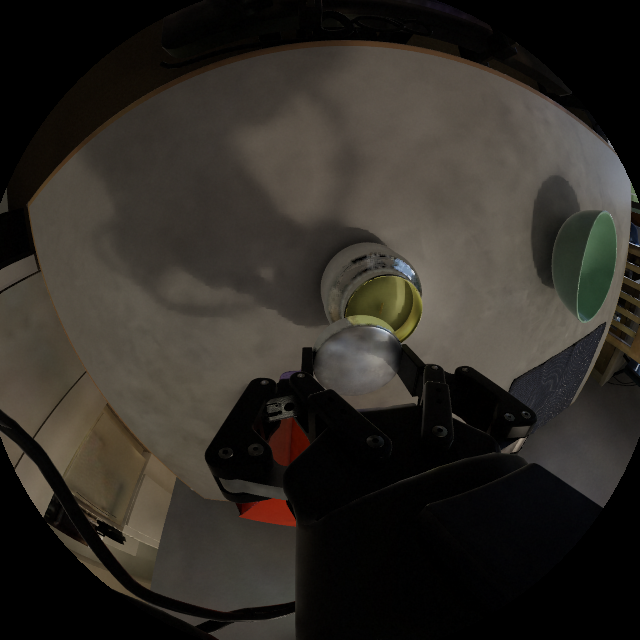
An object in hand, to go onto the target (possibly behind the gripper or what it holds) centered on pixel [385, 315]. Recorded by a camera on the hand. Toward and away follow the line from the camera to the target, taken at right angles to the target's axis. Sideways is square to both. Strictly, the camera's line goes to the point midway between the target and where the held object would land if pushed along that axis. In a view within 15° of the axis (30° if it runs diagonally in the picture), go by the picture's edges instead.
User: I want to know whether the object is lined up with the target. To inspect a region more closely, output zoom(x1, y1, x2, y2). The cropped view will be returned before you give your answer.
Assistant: zoom(230, 210, 450, 430)
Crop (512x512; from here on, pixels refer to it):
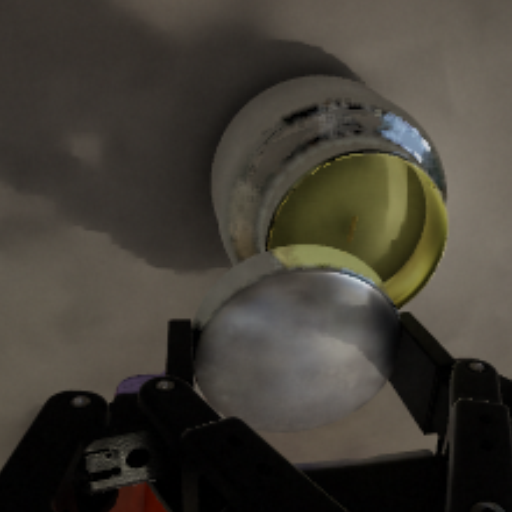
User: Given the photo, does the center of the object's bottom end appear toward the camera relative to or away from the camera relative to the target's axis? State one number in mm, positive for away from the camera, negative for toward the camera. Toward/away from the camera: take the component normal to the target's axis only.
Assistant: 18.0
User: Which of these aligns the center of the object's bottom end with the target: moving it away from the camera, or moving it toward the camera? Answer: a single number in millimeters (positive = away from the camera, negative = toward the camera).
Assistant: -18.0
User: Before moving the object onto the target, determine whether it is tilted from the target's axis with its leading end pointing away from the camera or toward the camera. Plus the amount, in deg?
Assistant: 1 degree toward
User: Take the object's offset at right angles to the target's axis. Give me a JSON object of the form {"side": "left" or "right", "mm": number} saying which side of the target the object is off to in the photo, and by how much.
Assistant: {"side": "left", "mm": 30.4}
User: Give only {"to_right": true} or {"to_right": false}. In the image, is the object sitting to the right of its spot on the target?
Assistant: {"to_right": false}
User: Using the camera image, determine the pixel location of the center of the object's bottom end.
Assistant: [293, 334]
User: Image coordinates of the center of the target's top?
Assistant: [361, 244]
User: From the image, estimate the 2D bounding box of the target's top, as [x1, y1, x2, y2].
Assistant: [265, 151, 447, 326]
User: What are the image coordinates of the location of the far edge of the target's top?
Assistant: [390, 315]
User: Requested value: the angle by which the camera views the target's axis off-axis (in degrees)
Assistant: 32
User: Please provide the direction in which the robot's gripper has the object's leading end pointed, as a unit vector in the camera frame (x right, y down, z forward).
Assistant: [-0.05, -0.48, 0.88]
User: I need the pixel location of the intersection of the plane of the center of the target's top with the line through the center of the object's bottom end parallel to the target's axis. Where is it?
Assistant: [293, 332]
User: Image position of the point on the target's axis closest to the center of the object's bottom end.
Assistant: [363, 246]
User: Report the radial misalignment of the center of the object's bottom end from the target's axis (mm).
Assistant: 35.3
